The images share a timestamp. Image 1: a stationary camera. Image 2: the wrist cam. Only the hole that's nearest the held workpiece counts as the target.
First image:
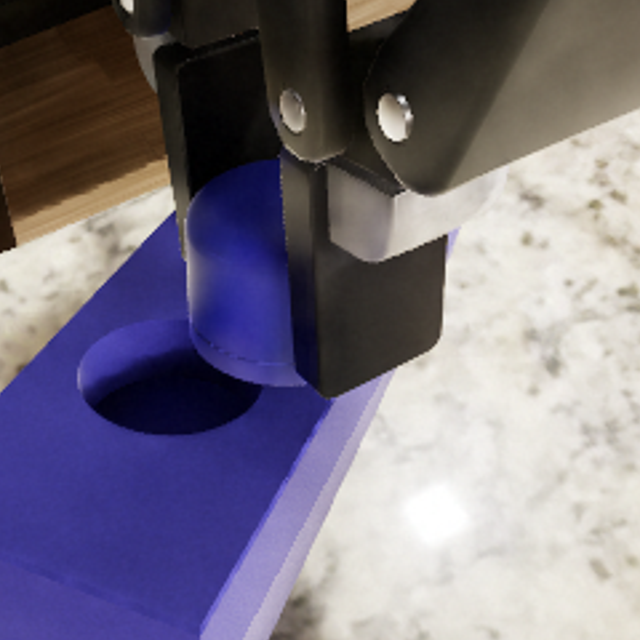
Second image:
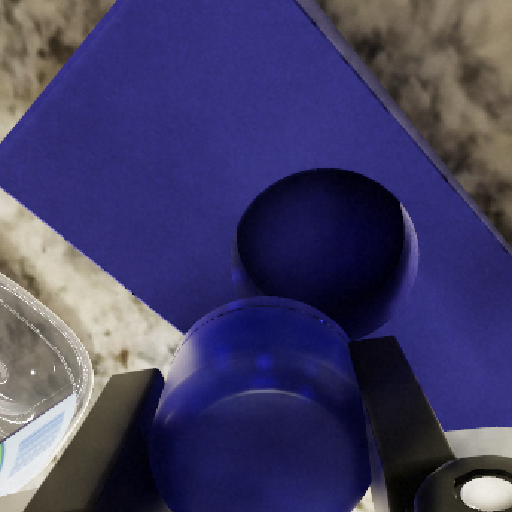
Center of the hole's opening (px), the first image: (171, 373)
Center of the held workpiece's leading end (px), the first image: (285, 325)
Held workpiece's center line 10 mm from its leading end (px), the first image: (286, 272)
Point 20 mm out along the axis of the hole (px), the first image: (170, 272)
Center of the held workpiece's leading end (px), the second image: (267, 384)
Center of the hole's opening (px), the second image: (325, 263)
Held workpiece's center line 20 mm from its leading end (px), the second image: (265, 459)
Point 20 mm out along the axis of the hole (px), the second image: (334, 314)
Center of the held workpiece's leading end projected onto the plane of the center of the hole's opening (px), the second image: (269, 346)
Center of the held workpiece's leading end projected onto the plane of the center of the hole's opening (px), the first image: (280, 387)

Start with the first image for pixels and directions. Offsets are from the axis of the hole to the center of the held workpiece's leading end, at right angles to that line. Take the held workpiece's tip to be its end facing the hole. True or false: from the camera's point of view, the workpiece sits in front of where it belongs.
True

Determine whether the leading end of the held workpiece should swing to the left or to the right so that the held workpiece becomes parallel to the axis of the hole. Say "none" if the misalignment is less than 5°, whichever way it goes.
none

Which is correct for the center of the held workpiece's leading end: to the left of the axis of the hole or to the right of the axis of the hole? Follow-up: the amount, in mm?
Right, 18.5 mm

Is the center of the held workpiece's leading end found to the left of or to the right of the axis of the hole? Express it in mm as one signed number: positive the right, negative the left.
18.5
